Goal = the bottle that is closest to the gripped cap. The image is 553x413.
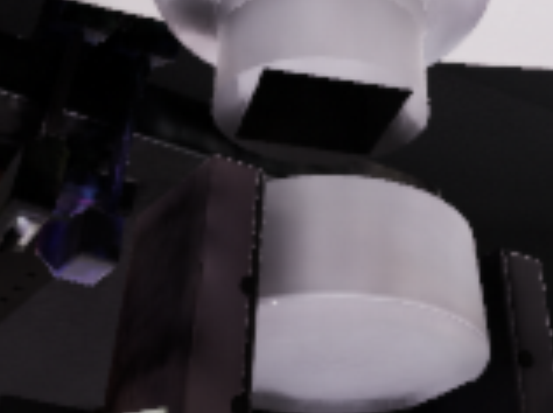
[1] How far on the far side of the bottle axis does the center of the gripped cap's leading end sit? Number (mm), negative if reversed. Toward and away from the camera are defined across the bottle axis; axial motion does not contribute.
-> 7.0
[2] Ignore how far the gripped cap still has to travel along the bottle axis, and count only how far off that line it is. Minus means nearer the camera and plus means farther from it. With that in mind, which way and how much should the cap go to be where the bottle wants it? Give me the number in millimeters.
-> -7.0 mm
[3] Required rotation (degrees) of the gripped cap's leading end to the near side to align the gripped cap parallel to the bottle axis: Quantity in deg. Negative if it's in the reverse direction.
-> 5
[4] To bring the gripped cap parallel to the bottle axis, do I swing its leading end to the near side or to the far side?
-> near side
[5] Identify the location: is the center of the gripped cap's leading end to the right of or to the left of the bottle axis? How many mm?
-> right, 1.1 mm
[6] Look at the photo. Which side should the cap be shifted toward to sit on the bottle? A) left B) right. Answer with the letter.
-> A
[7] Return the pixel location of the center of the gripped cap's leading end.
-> (327, 250)
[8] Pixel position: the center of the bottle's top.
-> (319, 116)
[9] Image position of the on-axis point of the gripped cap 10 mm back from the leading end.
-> (328, 327)
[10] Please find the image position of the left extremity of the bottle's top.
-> (211, 115)
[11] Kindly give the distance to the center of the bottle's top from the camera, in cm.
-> 12.0 cm
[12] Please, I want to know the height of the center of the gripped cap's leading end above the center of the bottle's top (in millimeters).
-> 16.5 mm
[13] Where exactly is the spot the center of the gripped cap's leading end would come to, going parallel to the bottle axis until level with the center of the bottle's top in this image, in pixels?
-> (327, 139)
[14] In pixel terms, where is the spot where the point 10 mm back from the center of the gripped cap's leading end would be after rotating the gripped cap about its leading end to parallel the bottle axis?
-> (327, 329)
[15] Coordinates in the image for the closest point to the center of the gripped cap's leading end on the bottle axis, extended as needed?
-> (319, 230)
